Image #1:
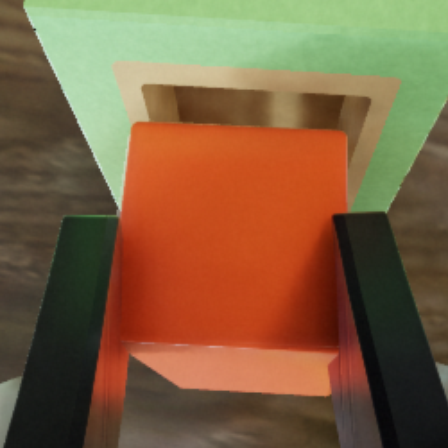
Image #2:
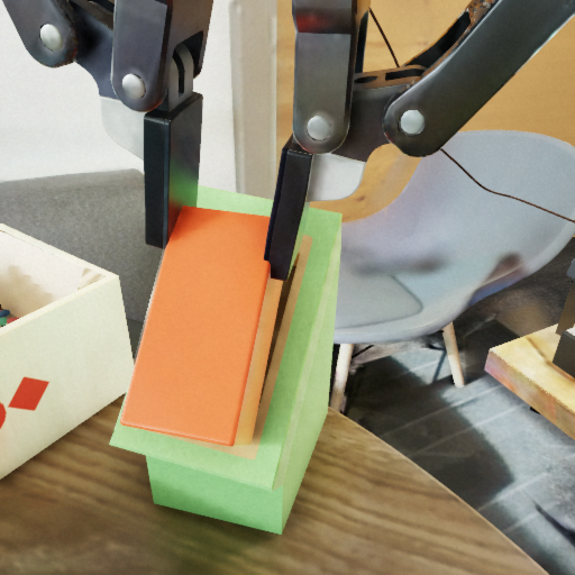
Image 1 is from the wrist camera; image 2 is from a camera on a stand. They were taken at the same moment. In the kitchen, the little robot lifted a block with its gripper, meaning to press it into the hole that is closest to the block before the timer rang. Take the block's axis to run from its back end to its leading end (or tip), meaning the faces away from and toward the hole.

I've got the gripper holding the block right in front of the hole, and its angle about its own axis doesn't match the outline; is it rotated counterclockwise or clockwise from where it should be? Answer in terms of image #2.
It's rotated 4° counterclockwise from where it should be.
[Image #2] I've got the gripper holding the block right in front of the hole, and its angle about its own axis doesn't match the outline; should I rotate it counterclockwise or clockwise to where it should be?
Rotate it 4° clockwise.
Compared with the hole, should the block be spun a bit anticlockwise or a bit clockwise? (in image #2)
clockwise
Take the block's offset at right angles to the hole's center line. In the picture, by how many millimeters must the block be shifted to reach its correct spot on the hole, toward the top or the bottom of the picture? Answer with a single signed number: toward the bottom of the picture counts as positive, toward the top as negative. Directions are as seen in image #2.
-3.4 mm
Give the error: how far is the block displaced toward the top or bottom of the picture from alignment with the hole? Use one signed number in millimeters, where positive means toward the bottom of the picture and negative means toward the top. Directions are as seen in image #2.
+3.4 mm
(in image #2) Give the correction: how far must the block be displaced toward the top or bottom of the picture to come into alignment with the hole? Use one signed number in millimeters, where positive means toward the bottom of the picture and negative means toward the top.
-3.4 mm
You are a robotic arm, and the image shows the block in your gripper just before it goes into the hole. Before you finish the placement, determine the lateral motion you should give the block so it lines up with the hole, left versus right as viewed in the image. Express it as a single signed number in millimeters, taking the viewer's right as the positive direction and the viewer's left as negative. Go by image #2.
+1.0 mm
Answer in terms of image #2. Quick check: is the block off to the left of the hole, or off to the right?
It's off to the left.
